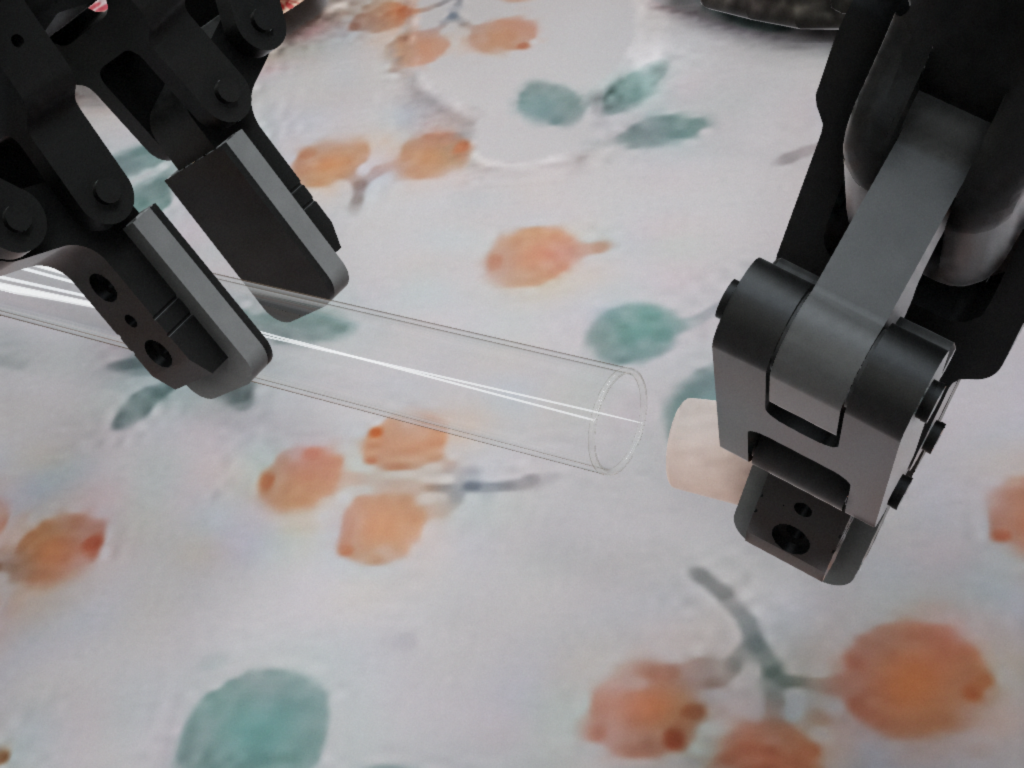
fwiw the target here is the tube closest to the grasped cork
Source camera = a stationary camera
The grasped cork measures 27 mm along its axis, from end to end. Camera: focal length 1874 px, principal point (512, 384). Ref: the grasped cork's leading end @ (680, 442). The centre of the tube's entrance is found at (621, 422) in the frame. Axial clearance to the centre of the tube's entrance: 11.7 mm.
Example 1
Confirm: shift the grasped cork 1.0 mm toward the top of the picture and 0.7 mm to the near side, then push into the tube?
No. Tilt the grasped cork's back end 3.3 degrees toward the bottom of the picture and 8.1 degrees to the near side, pivoting on its leading end. Then make that move, and guide it straight in.
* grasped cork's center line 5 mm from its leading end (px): (707, 447)
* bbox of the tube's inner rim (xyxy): [596, 374, 644, 469]
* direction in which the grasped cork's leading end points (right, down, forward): [-0.91, -0.16, 0.38]
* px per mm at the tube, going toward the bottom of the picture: 5.7
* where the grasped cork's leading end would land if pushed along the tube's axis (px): (621, 428)
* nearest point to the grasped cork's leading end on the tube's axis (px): (679, 436)
